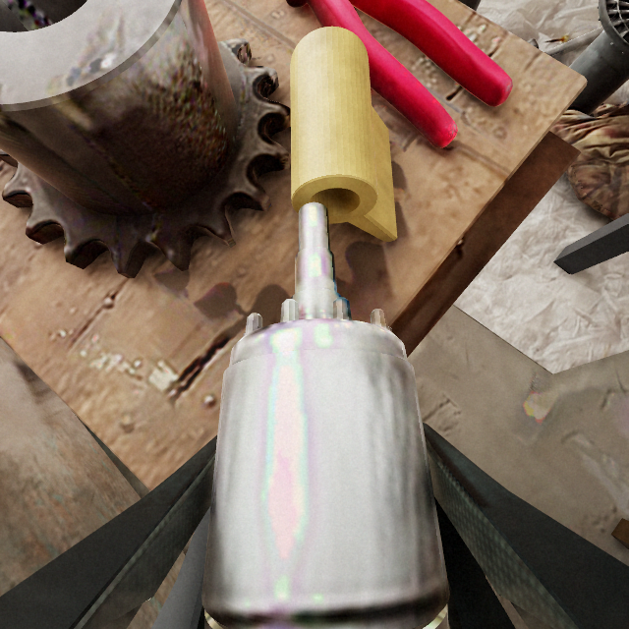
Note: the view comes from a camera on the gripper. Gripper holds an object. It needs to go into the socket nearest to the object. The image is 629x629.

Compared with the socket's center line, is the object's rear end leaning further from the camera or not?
no

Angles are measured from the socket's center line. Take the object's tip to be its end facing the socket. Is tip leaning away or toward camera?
away

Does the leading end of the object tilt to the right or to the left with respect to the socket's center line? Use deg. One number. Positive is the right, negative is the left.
-1

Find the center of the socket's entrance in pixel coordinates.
(334, 203)

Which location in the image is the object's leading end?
(313, 211)

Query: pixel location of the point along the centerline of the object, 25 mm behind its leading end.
(315, 267)

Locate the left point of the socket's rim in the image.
(308, 204)

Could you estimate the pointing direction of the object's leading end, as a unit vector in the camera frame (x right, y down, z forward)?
[-0.03, -0.91, 0.42]

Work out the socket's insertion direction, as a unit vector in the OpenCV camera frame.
[-0.02, -0.98, 0.20]

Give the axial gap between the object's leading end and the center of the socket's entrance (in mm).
3.3 mm

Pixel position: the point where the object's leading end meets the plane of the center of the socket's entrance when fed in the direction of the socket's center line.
(313, 203)

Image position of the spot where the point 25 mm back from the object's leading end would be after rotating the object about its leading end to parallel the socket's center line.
(315, 274)

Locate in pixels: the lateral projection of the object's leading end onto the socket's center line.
(334, 211)

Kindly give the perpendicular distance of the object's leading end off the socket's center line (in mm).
8.0 mm
